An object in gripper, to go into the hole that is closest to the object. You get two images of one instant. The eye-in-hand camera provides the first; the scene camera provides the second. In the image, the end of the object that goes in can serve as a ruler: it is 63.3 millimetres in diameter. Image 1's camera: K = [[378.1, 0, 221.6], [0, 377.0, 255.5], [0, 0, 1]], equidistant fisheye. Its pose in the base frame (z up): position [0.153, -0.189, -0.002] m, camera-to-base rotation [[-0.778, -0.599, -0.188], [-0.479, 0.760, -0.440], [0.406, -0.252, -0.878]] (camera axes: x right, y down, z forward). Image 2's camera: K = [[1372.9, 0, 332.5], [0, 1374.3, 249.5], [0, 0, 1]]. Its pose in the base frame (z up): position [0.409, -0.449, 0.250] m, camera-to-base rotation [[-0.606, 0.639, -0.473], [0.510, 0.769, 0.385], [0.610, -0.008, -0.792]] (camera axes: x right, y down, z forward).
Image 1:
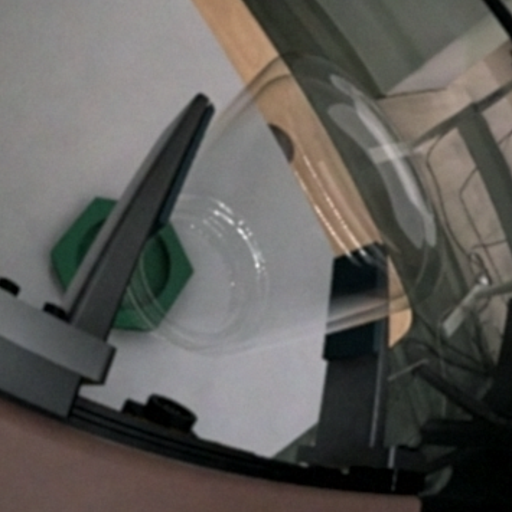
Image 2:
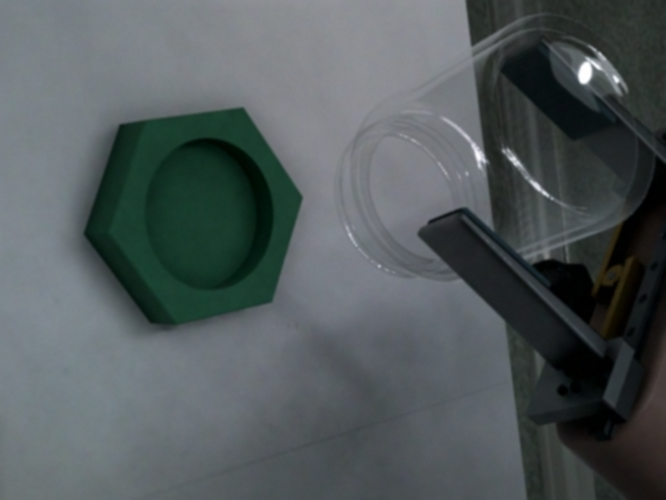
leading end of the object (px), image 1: (179, 281)
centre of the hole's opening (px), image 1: (124, 261)
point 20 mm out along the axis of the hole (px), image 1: (129, 253)
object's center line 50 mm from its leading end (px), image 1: (253, 237)
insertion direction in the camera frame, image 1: [-0.41, 0.25, 0.88]
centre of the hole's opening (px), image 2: (211, 214)
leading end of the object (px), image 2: (397, 203)
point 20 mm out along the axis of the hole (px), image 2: (237, 212)
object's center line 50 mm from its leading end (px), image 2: (478, 164)
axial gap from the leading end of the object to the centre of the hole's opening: 85.8 mm
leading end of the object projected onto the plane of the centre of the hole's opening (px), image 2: (271, 210)
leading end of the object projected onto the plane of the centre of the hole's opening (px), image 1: (139, 306)
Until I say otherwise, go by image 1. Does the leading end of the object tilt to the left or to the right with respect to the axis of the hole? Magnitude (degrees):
left, 12°
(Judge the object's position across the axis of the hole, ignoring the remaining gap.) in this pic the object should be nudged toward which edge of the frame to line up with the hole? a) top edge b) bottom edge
a
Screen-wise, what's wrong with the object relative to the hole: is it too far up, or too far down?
It's too far down on the screen.
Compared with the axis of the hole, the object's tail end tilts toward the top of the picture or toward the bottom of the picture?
up
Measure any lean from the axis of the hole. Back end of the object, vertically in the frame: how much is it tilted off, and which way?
8°, up
